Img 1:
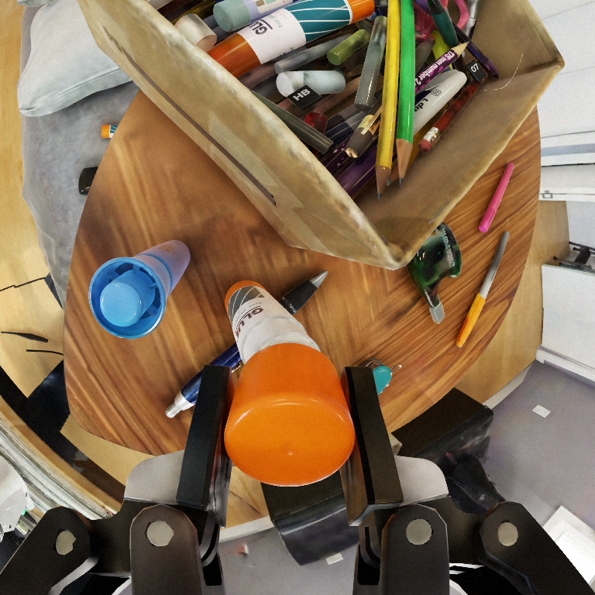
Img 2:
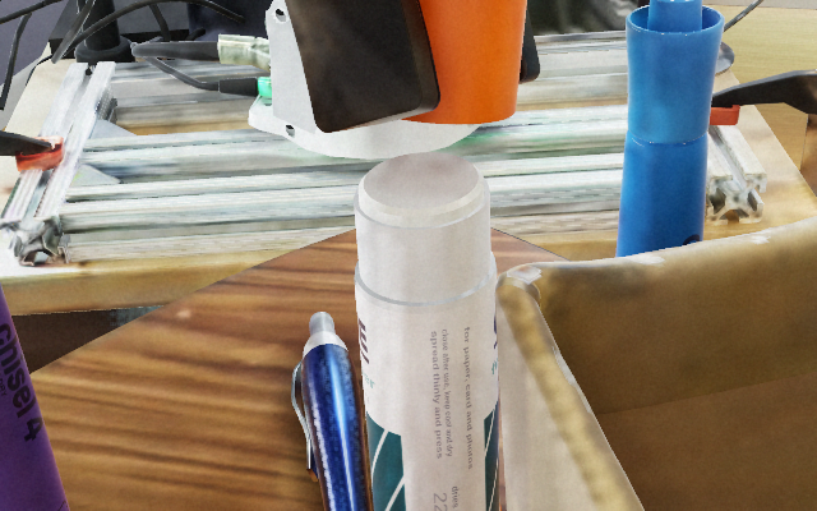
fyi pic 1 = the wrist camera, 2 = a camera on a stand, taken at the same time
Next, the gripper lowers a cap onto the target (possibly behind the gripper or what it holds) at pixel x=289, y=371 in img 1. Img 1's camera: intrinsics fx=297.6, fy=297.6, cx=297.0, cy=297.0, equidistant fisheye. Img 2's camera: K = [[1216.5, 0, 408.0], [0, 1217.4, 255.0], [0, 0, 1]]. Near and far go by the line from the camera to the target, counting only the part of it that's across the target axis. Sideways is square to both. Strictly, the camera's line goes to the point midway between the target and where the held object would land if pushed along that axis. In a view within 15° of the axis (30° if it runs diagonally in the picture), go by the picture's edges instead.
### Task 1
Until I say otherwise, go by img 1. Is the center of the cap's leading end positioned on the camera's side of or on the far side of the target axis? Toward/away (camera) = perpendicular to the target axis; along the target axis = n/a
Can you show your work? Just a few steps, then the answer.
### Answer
Img 1: leading end at [288, 387], target at [289, 371]
Img 2: leading end at [437, 106], target at [420, 178]
Let g be the gap along the axis, d the offset away from img 1's camera, and s the offset to the right in img 1
s ≈ -2.6 mm
In img 1 it looks 3.7 mm out along the axis: 0.52 g + 0.85 d + 0.02 s = 3.7
In img 2 it looks 12.3 mm out along the axis: 0.88 g + 0.04 d - 0.47 s = 12.3
Solving: g = 12.7 mm, d = -3.4 mm
Final answer: Camera's side
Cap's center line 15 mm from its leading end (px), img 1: [291, 420]
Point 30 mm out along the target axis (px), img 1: [326, 426]
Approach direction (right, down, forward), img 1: [-0.31, -0.22, 0.93]
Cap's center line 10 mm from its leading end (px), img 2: [441, 50]
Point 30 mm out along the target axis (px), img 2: [411, 19]
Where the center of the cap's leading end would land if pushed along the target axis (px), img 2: [440, 170]
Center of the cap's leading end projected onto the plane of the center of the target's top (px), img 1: [277, 367]
